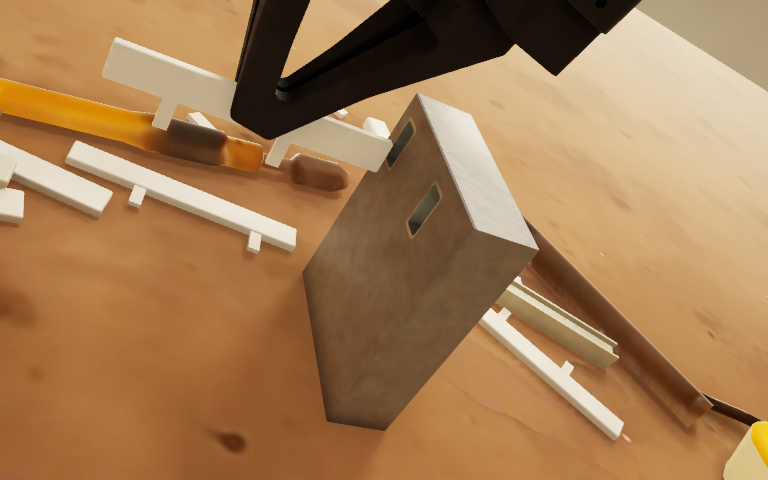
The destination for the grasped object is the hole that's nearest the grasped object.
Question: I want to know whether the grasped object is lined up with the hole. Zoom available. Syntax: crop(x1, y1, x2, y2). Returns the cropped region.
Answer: crop(250, 60, 450, 260)
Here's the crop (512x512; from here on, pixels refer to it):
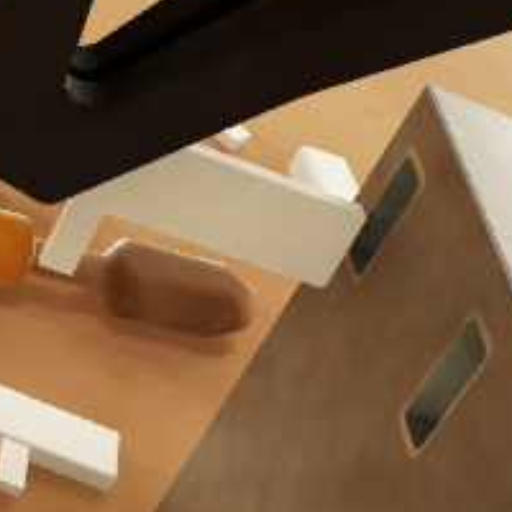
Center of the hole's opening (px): x=383, y=216
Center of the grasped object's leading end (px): x=344, y=248
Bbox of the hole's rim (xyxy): [347, 152, 421, 280]
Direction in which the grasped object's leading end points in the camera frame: [0.86, 0.26, 0.44]
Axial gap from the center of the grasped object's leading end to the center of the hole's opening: 3.4 mm
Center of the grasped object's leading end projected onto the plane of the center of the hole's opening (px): x=367, y=256
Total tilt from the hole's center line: 1.4 deg
